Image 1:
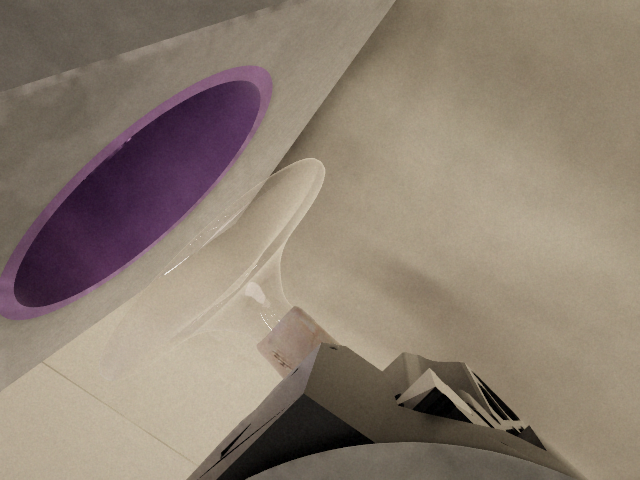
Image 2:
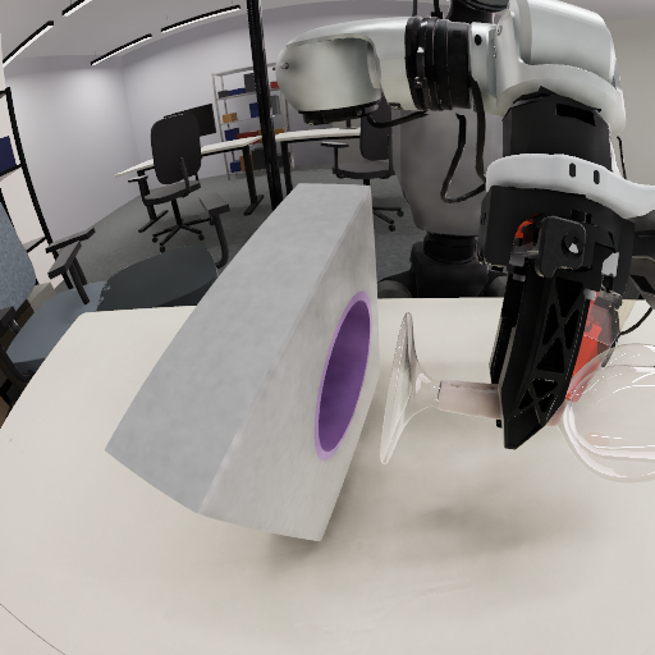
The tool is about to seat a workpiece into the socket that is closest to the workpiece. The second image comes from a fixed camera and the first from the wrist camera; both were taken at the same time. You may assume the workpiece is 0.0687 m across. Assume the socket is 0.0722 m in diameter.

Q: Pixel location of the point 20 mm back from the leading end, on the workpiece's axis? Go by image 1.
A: (278, 327)
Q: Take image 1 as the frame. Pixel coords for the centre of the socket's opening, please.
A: (149, 198)
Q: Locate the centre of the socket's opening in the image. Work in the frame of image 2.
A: (348, 377)
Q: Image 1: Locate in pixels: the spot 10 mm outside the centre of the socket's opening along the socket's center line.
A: (179, 228)
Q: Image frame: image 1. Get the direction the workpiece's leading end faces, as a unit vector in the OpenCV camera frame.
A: [-0.72, -0.69, 0.11]
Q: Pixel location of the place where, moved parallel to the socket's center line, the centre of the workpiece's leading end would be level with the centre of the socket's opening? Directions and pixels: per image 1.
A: (149, 198)
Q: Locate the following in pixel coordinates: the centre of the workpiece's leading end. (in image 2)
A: (396, 388)
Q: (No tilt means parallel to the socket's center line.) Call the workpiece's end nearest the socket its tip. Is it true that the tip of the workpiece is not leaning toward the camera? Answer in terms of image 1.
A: Yes
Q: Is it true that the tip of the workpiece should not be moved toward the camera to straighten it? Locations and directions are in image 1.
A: No
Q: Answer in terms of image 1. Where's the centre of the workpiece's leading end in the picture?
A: (217, 267)
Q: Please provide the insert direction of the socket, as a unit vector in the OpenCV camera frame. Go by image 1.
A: [-0.71, -0.71, 0.05]
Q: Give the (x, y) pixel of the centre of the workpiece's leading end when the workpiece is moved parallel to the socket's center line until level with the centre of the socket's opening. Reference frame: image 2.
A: (348, 377)
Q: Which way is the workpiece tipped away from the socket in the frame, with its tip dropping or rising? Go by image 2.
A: dropping
